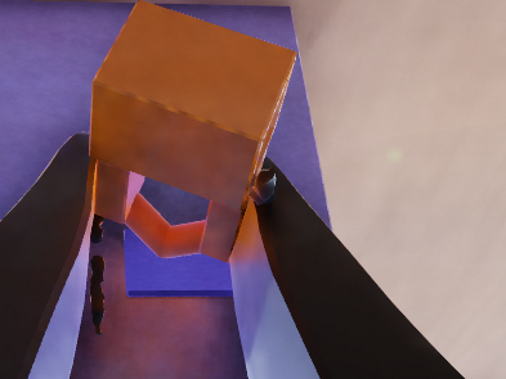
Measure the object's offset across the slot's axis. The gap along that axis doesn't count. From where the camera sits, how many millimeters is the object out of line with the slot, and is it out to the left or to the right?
6 mm, to the left
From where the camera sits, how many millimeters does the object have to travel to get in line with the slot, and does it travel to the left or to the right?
6 mm, to the right
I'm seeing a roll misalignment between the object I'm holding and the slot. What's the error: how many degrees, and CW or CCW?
24° CW
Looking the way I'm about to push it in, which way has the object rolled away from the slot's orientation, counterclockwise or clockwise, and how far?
Clockwise, 24°.
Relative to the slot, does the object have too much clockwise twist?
Yes.
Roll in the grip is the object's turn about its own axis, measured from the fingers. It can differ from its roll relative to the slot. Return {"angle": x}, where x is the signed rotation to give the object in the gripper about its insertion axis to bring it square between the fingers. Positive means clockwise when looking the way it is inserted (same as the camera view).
{"angle": -19}
